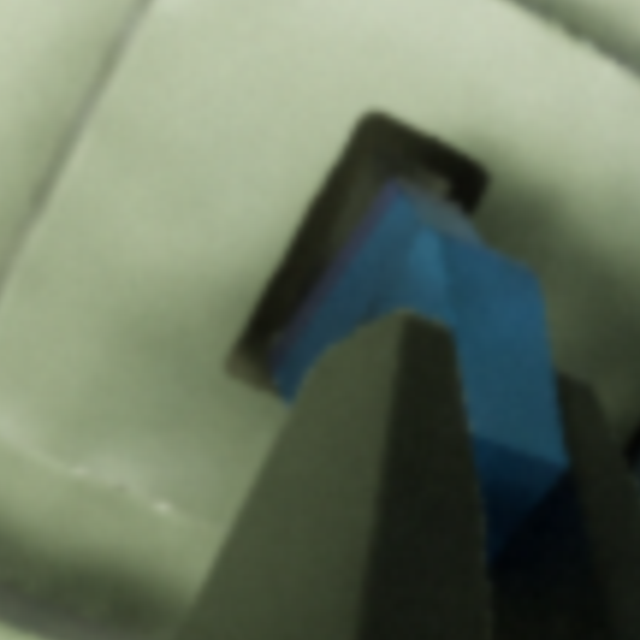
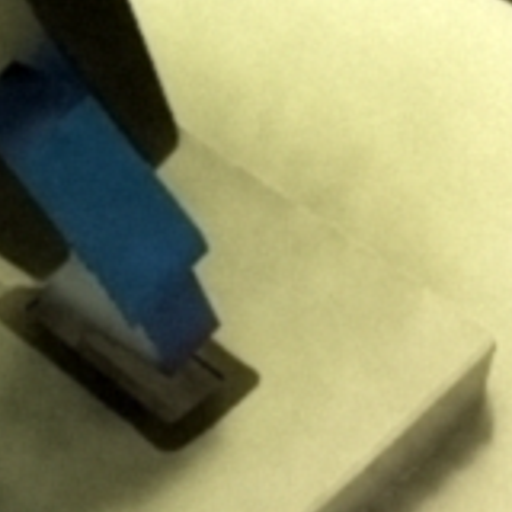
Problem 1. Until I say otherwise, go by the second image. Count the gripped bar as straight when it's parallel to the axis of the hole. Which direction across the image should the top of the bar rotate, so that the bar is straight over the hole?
Right
